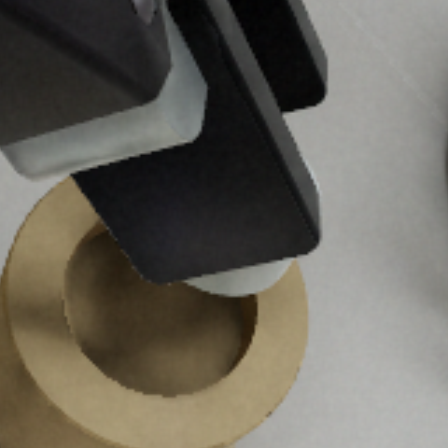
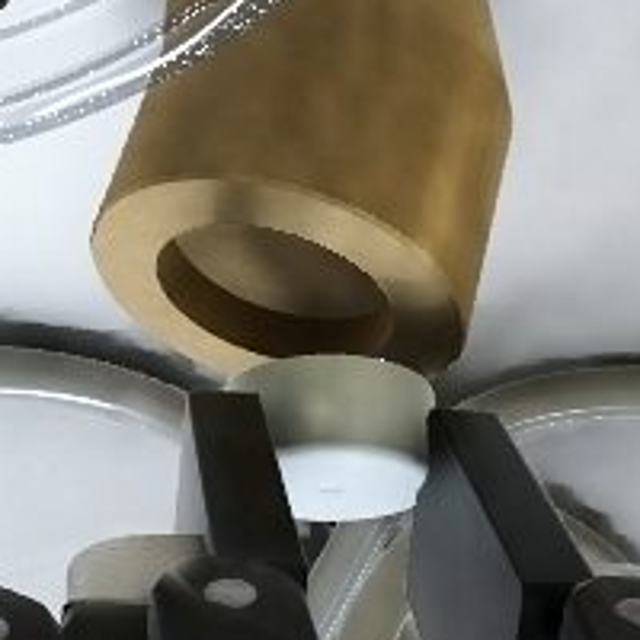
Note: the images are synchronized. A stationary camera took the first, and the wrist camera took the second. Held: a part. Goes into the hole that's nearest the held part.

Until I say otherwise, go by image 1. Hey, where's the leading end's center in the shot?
(212, 224)
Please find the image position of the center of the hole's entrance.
(162, 298)
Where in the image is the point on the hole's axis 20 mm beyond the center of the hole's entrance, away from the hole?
(206, 241)
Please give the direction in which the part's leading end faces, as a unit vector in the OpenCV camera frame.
[-0.43, 0.51, 0.75]
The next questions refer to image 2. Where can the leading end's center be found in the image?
(328, 396)
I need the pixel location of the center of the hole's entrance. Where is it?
(272, 297)
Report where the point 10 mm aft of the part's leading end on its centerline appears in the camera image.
(330, 488)
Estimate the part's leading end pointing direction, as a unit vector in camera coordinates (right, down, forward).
[0.03, -0.85, 0.52]
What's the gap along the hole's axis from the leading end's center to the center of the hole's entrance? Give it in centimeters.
0.75 cm
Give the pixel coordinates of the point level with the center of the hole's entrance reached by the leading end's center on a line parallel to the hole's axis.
(344, 335)
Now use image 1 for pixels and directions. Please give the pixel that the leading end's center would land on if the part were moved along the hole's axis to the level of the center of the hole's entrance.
(196, 246)
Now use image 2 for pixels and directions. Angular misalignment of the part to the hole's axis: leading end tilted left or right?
Left
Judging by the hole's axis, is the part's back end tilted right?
Yes
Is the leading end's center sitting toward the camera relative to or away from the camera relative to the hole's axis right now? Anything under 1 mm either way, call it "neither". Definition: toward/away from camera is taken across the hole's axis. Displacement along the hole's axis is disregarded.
Away
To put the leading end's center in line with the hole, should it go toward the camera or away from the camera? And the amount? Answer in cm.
Toward, 0.34 cm
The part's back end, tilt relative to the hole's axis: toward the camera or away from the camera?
Away
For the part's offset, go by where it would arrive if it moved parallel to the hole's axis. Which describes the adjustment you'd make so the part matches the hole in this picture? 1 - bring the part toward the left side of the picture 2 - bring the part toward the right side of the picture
1
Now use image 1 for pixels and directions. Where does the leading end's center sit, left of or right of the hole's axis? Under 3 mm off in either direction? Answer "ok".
Right
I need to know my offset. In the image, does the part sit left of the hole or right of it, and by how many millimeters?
Right of it, 4.4 mm
